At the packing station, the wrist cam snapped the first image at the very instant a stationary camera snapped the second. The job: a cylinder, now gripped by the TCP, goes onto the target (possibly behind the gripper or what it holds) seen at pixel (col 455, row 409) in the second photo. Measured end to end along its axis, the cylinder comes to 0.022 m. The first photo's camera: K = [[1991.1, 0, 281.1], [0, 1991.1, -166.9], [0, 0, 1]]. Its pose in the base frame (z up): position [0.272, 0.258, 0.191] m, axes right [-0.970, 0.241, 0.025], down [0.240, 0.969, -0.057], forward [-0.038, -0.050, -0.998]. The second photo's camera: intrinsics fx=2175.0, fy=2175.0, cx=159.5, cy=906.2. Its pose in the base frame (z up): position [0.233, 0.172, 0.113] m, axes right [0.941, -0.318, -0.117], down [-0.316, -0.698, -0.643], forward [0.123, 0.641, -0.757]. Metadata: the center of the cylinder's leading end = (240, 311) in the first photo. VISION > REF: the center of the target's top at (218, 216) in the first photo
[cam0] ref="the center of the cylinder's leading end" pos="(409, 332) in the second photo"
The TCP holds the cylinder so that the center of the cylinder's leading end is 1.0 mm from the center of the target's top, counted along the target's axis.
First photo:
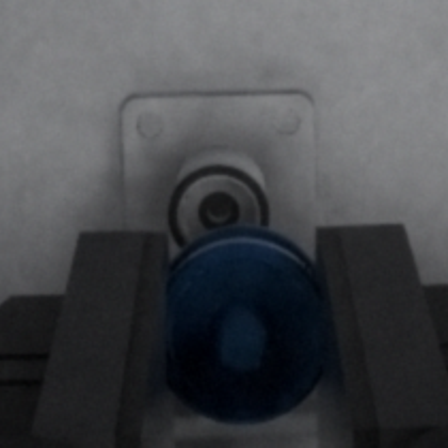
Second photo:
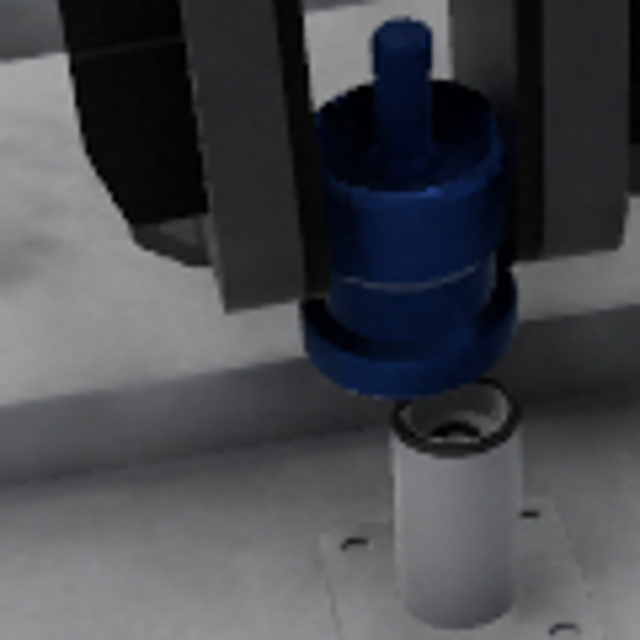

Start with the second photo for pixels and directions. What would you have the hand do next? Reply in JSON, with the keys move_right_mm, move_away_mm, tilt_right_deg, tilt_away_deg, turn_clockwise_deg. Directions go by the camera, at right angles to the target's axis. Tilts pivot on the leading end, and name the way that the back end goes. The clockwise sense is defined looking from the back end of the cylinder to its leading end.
{"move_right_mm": 2.9, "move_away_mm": -7.3, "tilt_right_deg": -1, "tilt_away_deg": 4, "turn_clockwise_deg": 0}
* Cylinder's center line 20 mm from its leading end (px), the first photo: (241, 342)
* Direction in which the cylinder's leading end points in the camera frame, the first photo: [-0.02, 0.13, 0.99]
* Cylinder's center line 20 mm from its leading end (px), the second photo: (403, 66)
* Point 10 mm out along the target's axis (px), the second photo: (453, 277)
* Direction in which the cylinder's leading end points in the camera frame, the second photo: [0.11, 0.59, 0.80]
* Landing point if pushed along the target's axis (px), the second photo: (409, 345)
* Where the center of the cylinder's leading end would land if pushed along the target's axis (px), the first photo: (240, 309)
